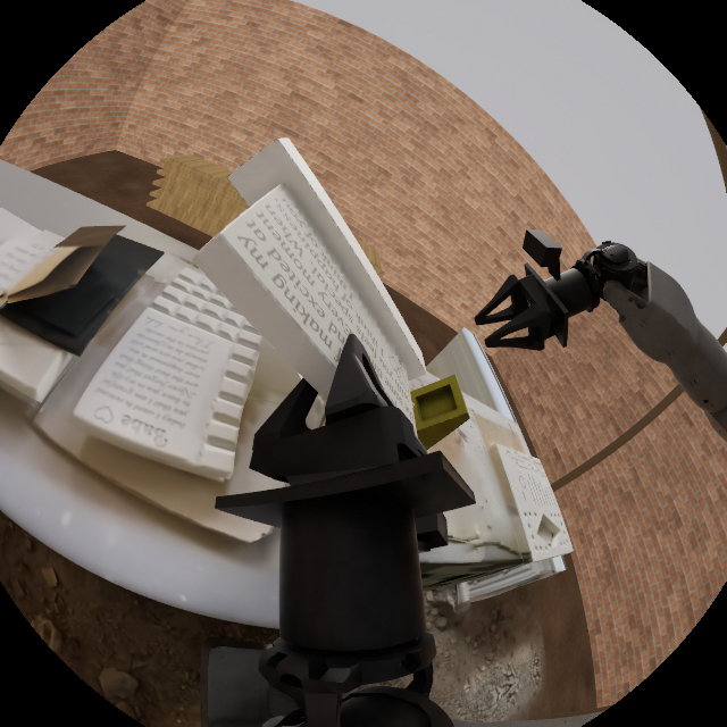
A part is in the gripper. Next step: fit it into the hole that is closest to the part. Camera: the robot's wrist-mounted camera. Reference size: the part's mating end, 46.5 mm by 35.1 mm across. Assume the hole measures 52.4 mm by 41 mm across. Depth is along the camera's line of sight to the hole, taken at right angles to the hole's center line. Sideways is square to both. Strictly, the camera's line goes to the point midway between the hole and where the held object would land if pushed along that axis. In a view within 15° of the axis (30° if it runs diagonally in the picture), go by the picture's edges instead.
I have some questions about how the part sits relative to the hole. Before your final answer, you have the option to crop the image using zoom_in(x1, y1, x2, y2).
zoom_in(280, 200, 530, 450)
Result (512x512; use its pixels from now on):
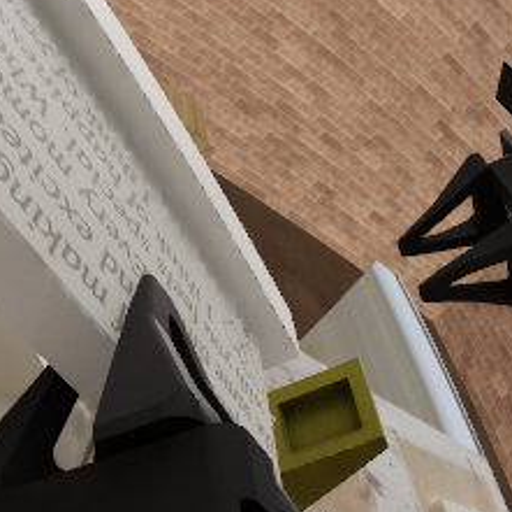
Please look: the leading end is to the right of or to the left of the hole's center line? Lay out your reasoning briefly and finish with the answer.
Leading end at [257, 349], hole at [318, 415]
Gap along the axis ≈ 84.3 mm
Pushed straight in, it lands at [307, 419]
Its miss has a component of 11.1 px to the left
Scale that way ≈ 1.52 px/mm
Offset = 11.1 / 1.52 = 7.3 mm
=> Left
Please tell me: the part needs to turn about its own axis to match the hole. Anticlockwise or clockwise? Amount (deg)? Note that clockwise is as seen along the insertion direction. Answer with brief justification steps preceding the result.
Across its leading end, its midline runs from [219, 364] to [296, 334]
Matched to the hole, that would run from [219, 364] to [296, 334]
So it's rolled about 0°
=> 0 degrees
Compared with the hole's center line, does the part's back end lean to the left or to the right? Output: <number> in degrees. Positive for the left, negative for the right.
-2
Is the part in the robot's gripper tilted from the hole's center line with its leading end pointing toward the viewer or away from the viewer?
Toward
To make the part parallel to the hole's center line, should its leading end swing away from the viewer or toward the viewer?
Away
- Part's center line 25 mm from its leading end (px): [239, 320]
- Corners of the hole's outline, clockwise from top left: [276, 404], [347, 376], [362, 427], [287, 455]
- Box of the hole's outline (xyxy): [276, 376, 362, 455]
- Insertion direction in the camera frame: [0.50, 0.56, 0.66]
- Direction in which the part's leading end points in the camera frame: [0.48, 0.62, 0.62]
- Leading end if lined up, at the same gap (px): [270, 344]
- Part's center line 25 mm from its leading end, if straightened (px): [238, 323]
